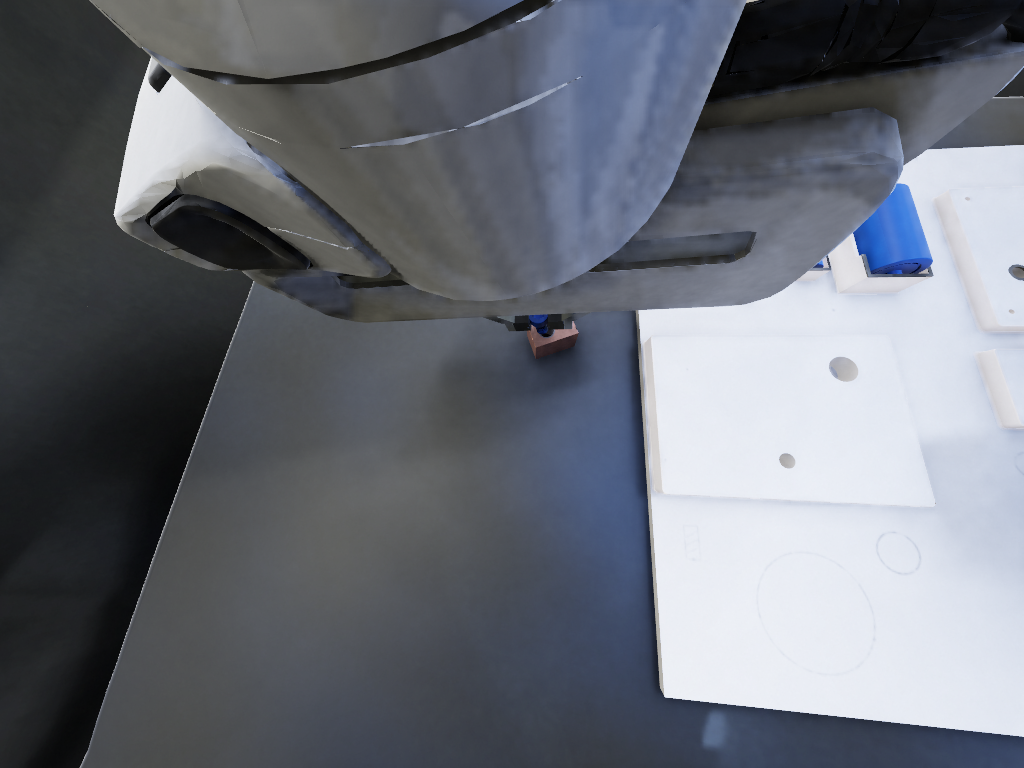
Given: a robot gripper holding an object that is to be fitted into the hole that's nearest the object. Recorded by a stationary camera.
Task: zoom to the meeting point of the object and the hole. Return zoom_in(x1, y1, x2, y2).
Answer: zoom_in(490, 280, 590, 380)
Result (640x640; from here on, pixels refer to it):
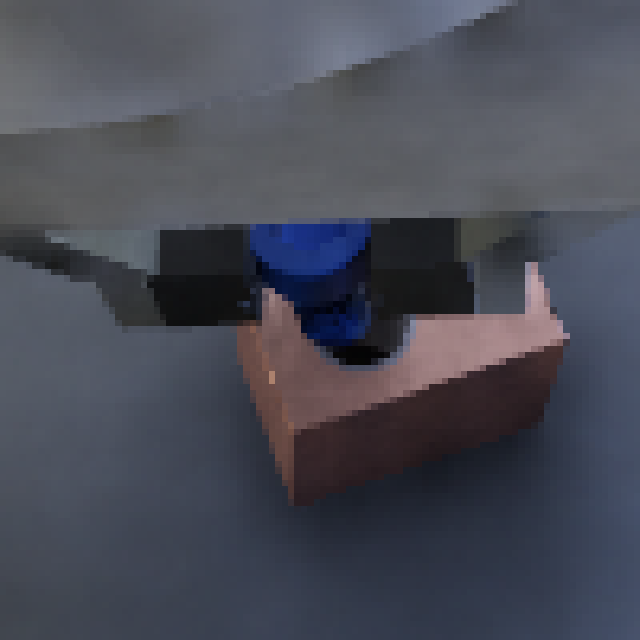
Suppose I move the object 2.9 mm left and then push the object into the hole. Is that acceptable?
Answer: No. That move goes the wrong way. Tilt the object's upper end 5° right and 4° to the far side, pivoting on its lower end. Shift the object 2.9 mm right. Then guide it straight in.
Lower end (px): (336, 314)
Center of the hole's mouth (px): (362, 324)
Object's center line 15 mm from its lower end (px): (325, 263)
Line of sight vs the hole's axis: 24°
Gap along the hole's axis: 2.3 mm
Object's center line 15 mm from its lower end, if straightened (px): (338, 252)
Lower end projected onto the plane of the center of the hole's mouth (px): (335, 322)
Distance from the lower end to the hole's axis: 2.9 mm
